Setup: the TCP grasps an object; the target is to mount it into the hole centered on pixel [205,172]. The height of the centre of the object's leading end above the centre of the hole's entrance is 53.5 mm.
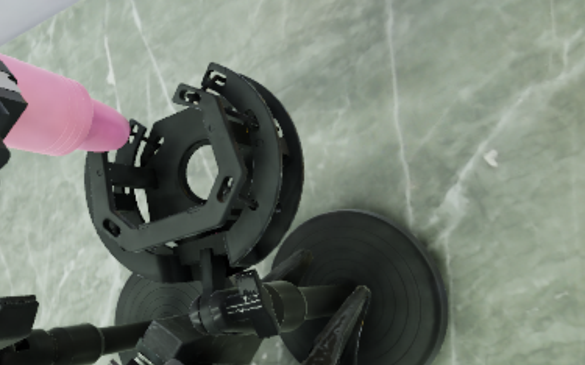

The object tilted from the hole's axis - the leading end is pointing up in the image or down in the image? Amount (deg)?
1° down
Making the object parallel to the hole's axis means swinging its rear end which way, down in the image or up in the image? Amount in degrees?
1° down
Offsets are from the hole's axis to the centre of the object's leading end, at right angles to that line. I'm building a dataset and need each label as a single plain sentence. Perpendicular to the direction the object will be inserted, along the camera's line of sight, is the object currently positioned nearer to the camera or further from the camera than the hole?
It is positioned further from the camera.
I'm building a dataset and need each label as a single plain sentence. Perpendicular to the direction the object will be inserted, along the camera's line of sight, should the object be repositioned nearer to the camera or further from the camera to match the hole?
It should be repositioned nearer to the camera.
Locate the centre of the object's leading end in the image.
[116, 132]
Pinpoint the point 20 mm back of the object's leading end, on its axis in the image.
[88, 124]
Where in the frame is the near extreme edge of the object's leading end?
[131, 135]
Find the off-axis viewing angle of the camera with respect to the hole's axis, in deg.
30
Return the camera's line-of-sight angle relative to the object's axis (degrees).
39
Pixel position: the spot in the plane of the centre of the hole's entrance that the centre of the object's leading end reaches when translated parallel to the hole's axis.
[179, 148]
